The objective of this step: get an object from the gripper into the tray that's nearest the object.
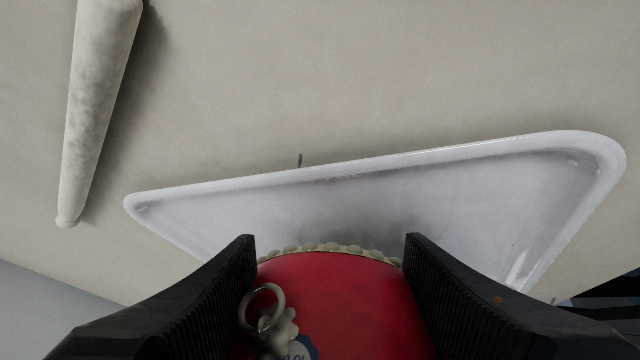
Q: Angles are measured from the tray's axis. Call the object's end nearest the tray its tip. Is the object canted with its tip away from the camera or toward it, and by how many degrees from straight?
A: Tip away from the camera, 9°
